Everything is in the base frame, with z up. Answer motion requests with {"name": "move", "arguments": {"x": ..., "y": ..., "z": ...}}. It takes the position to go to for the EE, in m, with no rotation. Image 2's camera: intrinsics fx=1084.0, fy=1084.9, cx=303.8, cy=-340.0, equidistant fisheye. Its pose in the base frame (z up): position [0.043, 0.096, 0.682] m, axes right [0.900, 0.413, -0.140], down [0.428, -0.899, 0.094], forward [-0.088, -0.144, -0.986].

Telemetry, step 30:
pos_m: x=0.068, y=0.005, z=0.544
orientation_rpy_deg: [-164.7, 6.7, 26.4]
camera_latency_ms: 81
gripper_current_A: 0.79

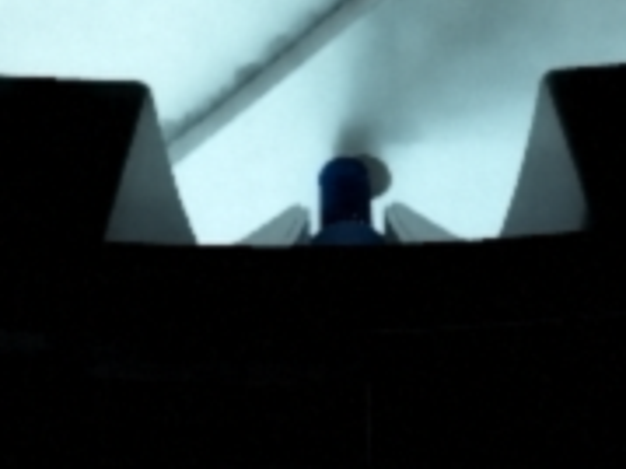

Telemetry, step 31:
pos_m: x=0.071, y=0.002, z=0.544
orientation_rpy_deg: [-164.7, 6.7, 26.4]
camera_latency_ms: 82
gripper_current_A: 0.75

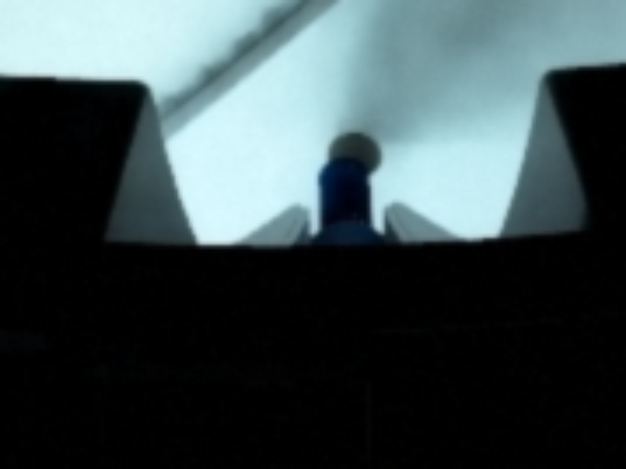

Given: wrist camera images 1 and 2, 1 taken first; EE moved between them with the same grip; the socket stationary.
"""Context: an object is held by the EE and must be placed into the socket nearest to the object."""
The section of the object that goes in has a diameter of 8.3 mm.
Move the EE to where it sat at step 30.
{"name": "move", "arguments": {"x": 0.068, "y": 0.005, "z": 0.544}}

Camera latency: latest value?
82 ms
